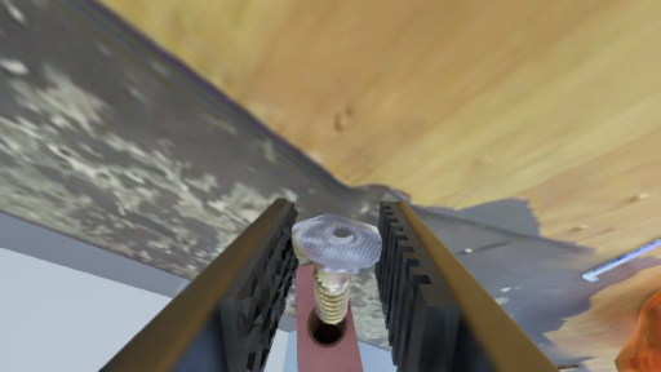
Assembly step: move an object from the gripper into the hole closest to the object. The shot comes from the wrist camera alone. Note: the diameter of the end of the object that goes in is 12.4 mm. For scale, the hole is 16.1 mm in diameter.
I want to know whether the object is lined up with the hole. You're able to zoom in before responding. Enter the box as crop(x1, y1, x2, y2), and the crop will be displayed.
crop(270, 192, 450, 372)
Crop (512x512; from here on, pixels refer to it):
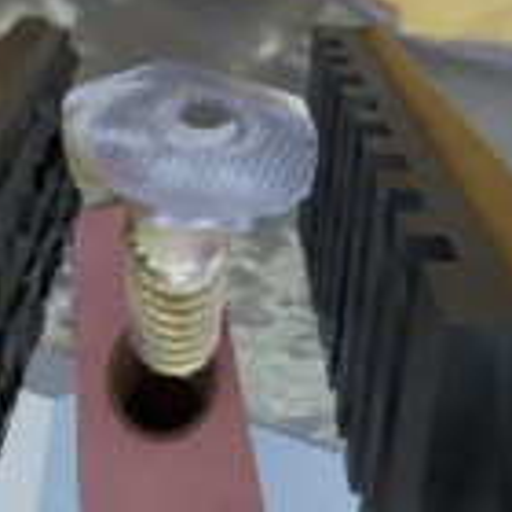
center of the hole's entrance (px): (162, 374)
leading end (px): (174, 329)
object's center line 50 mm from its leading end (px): (178, 100)
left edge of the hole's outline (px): (112, 376)
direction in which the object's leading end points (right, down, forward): [0.00, 0.75, 0.66]
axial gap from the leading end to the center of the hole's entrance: 22.6 mm
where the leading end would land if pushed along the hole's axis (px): (175, 384)

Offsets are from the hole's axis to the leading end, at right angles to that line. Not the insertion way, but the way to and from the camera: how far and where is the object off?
1.6 mm too close to the camera

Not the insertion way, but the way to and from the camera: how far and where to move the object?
1.6 mm farther from the camera
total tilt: 1 deg
